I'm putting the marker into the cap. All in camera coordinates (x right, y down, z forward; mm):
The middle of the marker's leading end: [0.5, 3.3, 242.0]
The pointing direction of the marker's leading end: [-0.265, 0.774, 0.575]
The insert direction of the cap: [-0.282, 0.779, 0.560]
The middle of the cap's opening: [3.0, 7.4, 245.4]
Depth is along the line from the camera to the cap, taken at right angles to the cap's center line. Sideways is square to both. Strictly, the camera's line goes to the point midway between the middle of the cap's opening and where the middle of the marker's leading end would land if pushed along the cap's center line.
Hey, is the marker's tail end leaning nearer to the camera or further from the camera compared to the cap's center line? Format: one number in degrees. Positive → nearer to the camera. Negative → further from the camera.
1

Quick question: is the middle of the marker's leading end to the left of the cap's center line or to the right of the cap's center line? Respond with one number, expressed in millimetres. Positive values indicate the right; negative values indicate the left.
-3.7

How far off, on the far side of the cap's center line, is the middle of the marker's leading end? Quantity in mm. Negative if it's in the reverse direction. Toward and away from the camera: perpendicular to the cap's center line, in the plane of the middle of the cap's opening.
-1.3

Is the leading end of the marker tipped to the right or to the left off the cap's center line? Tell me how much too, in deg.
Right, 1°
